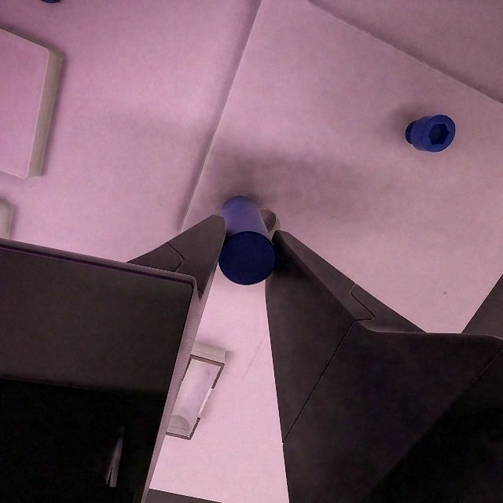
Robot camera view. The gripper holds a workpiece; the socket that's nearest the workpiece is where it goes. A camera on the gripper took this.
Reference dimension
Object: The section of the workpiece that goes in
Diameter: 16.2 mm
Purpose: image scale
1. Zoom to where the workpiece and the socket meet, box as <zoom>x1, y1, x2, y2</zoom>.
<zoom>170, 140, 310, 280</zoom>
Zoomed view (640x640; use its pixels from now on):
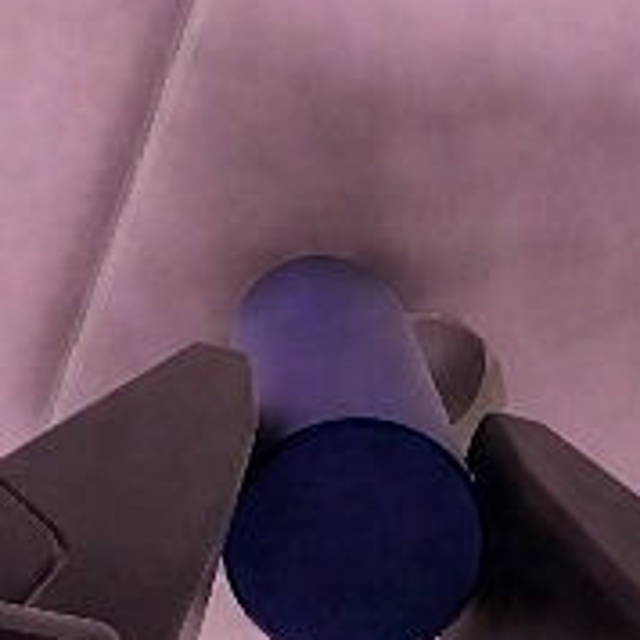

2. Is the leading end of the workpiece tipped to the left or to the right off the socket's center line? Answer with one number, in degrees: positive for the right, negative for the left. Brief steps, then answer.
Leading end at (320, 342)
30 mm back along its center line: (336, 443)
If it were straight, that would be at (335, 445)
The difference has a component of 1.8 px to the right
At about 13.83 px/mm, that's 1.8 / 13.83 = 0.1 mm
Its back end leans asin(0.1 / 30) = 0° that way
Answer: 0

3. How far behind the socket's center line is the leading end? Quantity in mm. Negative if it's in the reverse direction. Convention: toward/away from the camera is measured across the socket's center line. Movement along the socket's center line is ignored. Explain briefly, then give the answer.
Leading end at (320, 342), socket at (416, 401)
Gap along the axis ≈ 2.3 mm
Pushed straight in, it lands at (319, 336)
Its miss has a component of 86.8 px toward the viewer
Scale that way ≈ 10.38 px/mm
Offset = 86.8 / 10.38 = 8.4 mm
Answer: -8.4

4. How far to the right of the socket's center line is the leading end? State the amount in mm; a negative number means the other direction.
-7.3

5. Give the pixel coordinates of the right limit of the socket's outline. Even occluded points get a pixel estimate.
(504, 380)

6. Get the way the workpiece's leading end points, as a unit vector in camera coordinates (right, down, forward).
[-0.07, -0.35, 0.94]

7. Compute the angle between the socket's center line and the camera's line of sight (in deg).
17
